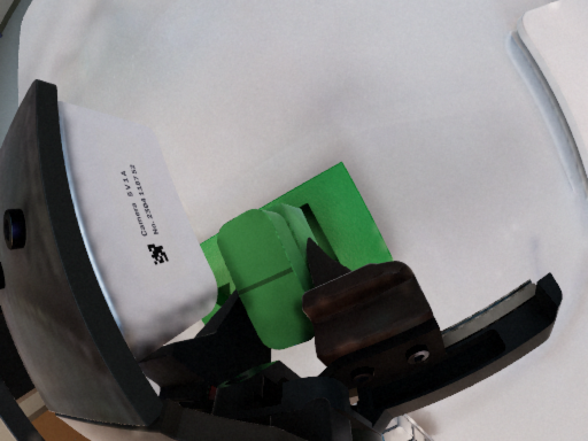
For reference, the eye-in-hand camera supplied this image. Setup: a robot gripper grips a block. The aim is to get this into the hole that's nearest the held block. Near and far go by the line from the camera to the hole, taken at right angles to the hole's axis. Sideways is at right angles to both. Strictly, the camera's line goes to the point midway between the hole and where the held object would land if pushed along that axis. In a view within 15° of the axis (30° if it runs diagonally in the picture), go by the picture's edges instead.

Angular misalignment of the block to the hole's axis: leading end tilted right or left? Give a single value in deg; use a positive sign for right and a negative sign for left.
9

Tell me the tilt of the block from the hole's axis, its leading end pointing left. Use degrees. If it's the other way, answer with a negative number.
-9

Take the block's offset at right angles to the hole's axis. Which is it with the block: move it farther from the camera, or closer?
Move it closer to the camera, 2.7 mm.

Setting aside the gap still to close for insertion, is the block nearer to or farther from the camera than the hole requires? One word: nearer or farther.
farther

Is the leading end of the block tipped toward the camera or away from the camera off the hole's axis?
Away

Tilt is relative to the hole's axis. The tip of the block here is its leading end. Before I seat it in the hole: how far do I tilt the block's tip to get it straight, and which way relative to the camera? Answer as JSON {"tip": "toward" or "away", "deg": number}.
{"tip": "toward", "deg": 6}
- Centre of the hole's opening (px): (309, 255)
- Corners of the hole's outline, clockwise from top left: (266, 225), (307, 202), (351, 284), (311, 303)
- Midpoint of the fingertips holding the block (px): (290, 260)
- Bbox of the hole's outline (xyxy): [266, 202, 351, 303]
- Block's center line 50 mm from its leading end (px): (270, 279)
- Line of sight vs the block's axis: 17 degrees
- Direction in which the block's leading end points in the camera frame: [0.28, 0.04, 0.96]

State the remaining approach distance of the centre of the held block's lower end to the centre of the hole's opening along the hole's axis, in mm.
Hard to tell from this far: probably 15 to 34 mm. A closer look would help.
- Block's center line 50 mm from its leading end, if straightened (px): (279, 298)
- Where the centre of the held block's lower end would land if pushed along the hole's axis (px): (305, 257)
